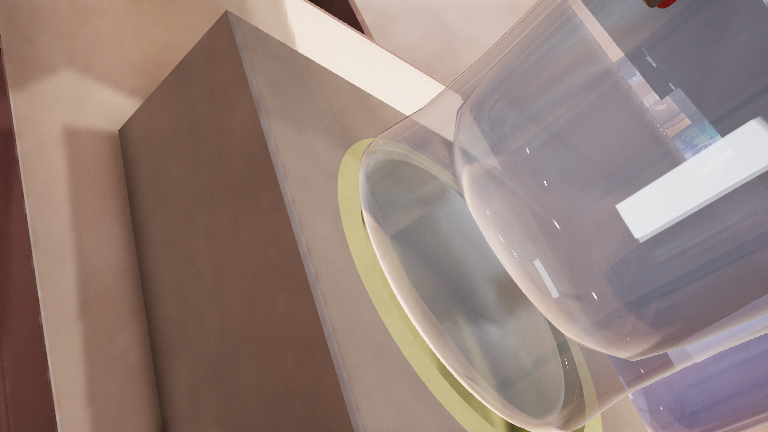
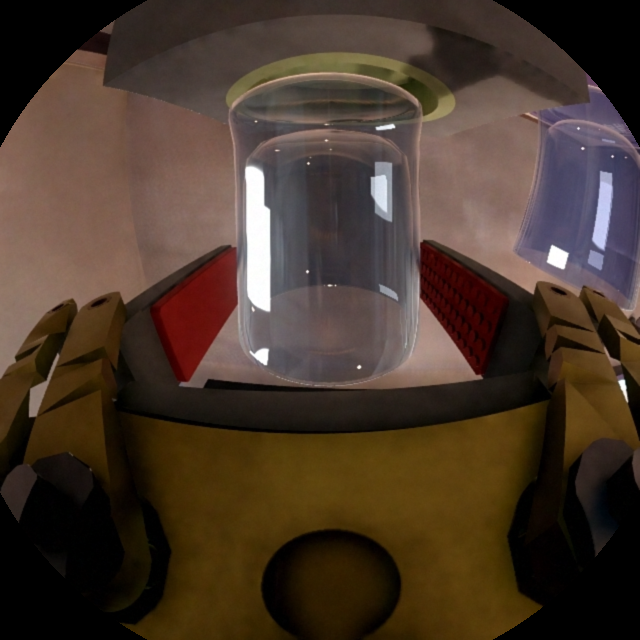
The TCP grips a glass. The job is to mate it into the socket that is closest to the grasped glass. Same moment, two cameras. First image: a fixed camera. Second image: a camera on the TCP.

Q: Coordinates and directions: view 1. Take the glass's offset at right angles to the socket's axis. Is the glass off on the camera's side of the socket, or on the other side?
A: the camera's side
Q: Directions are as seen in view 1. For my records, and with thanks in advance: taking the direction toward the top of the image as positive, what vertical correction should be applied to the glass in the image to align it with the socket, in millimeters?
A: -3.1 mm
